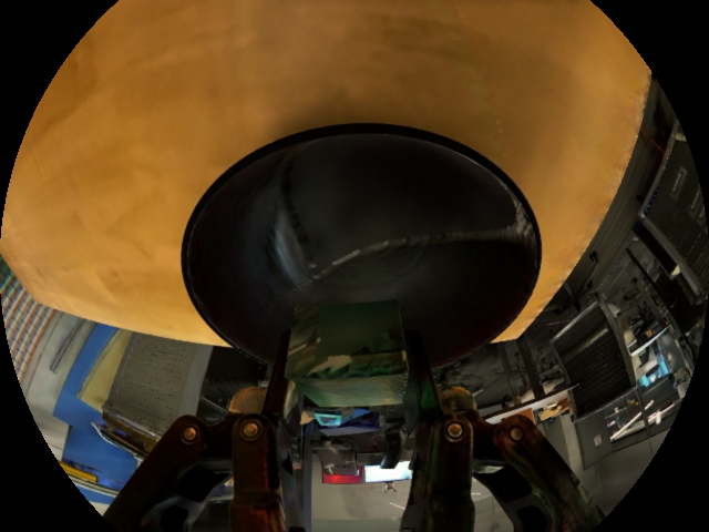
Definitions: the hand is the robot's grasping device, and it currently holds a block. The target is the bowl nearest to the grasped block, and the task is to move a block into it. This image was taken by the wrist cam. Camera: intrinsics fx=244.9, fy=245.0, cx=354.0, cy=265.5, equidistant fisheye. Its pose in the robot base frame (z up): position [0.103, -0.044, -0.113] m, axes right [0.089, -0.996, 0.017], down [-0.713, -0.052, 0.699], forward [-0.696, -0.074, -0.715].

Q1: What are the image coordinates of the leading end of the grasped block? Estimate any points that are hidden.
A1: (353, 330)
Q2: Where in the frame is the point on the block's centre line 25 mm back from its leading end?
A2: (353, 387)
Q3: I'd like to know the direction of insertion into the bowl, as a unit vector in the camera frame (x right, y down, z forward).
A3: [-0.02, -0.70, 0.71]
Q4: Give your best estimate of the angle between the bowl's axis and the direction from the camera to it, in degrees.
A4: 58°
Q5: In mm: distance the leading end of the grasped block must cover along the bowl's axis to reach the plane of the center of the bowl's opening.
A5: 7.1 mm
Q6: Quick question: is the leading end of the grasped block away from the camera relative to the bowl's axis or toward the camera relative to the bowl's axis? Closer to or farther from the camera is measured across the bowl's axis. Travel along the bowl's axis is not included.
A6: Toward
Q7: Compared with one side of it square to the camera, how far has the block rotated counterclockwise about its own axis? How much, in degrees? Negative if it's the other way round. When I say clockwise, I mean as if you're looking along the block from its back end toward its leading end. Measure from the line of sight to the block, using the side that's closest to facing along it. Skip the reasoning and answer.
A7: 8
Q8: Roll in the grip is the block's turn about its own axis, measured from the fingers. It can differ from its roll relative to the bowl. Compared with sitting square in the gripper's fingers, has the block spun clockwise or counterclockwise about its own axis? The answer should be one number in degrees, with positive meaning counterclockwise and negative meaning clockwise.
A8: 8
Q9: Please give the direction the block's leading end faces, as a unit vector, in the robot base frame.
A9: [0.00, -0.01, -1.00]
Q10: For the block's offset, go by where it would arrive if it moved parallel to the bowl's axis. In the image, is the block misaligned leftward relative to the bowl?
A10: Yes
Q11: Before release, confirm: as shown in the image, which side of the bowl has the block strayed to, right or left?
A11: Left
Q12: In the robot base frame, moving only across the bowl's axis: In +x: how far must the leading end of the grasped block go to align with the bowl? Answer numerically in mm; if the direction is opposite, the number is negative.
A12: -6.6
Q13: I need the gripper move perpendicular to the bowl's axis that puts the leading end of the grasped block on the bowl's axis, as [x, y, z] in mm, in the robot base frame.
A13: [-6.6, -6.4, 0.0]
